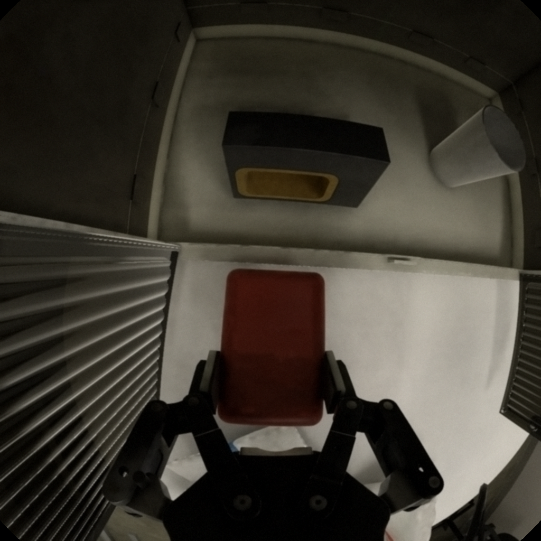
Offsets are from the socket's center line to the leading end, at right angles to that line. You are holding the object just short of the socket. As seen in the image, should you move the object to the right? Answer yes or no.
Yes

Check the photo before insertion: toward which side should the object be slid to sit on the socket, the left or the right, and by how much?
The right, 4.6 mm

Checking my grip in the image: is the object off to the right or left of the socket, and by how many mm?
Left, 4.6 mm

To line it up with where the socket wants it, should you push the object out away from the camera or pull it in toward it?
Push out

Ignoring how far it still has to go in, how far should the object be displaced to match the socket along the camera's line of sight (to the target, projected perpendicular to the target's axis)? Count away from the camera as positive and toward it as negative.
+2.9 mm

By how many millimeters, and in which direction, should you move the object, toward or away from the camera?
2.9 mm away from the camera

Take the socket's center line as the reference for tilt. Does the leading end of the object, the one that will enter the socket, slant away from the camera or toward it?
away

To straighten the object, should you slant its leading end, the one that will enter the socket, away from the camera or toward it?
toward
